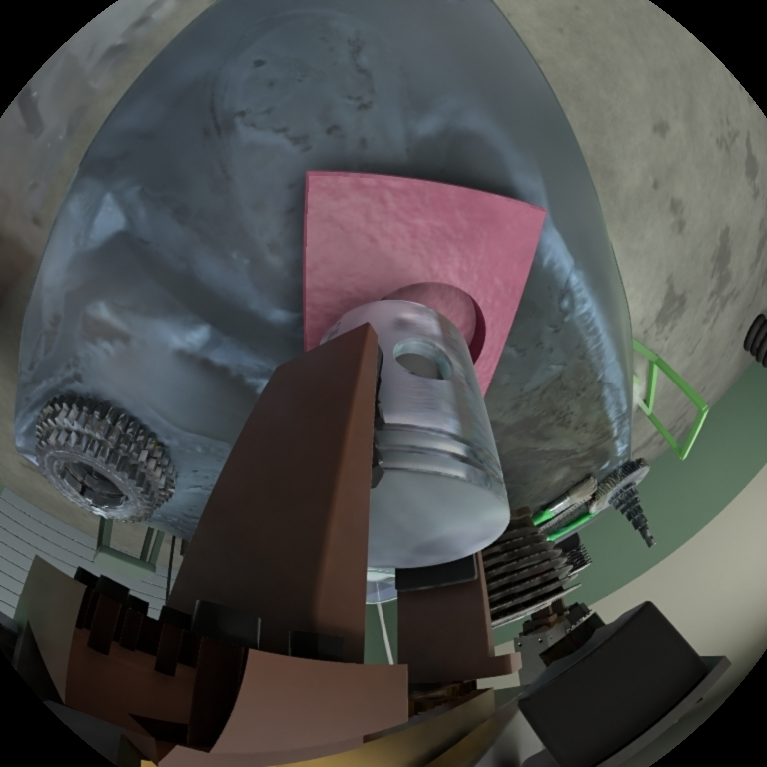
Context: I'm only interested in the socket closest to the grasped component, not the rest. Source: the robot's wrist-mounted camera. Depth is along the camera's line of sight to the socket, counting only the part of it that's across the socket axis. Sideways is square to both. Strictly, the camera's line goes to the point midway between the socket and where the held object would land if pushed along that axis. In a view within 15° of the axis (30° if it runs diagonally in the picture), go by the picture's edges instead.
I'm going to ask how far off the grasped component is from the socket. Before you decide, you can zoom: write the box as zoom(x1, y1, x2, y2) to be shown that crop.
zoom(180, 220, 650, 690)
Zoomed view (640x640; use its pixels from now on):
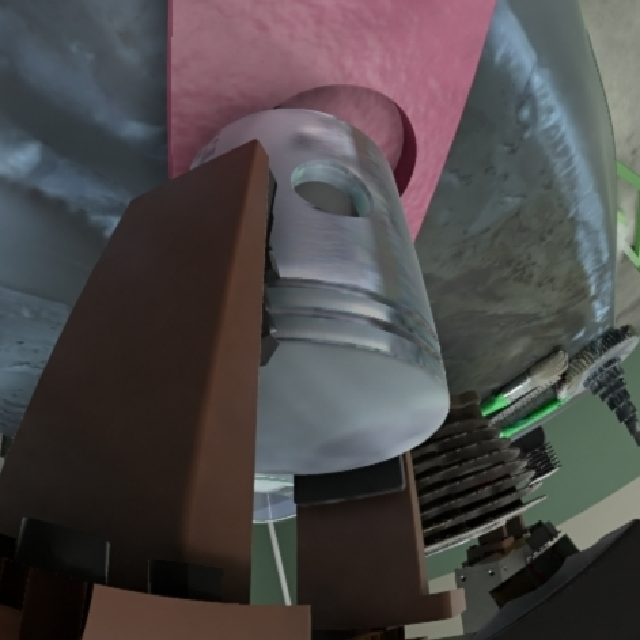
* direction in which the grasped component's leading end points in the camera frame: [0.04, -0.65, 0.76]

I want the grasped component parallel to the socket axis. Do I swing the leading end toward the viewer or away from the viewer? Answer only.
toward
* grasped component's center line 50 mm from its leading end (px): (286, 372)

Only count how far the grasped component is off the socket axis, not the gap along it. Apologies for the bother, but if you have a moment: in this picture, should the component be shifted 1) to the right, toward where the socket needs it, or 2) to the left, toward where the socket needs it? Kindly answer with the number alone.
1

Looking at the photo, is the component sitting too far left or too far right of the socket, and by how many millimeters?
Too far left, 13.9 mm

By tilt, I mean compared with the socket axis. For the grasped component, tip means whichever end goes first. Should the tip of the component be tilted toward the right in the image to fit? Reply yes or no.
no

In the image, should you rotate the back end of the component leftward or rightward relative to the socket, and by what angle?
Rightward, 12.1°
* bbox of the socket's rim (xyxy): [234, 84, 416, 243]
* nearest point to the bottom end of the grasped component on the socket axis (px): (344, 201)

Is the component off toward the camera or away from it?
toward

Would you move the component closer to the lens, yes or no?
No
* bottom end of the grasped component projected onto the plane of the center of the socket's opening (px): (280, 175)
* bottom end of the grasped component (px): (290, 205)
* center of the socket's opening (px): (330, 173)
